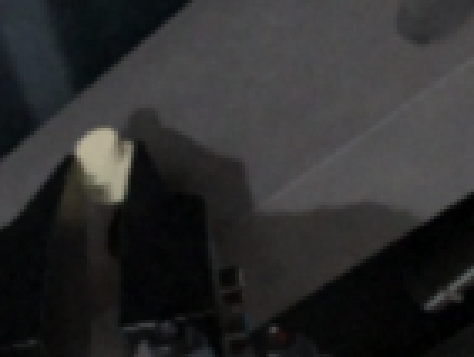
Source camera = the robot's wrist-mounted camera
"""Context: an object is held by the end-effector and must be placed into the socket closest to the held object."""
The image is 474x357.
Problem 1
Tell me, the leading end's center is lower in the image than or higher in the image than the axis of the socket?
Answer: Higher
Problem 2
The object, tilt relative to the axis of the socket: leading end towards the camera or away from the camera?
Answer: Away
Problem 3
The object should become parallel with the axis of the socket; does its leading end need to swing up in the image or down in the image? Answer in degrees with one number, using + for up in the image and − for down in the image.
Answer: 21
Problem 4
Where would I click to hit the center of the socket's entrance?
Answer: (135, 224)
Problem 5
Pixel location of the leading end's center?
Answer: (117, 183)
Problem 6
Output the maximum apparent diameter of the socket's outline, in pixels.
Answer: 83 px
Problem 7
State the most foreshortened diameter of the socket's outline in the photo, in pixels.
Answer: 47 px
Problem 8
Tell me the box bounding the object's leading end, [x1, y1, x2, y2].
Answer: [87, 160, 147, 206]
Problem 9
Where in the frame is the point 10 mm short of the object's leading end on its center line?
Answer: (96, 143)
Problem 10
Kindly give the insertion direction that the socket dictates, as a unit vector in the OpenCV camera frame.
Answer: [0.67, 0.48, 0.56]
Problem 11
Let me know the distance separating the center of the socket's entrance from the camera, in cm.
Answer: 18.3 cm
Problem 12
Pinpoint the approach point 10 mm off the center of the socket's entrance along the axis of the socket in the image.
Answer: (98, 199)
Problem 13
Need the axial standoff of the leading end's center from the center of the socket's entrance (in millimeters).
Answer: 9.8 mm
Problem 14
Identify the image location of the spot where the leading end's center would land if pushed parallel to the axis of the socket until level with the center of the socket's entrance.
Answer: (152, 207)
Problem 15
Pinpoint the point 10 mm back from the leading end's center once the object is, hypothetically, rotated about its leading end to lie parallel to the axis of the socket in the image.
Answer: (78, 156)
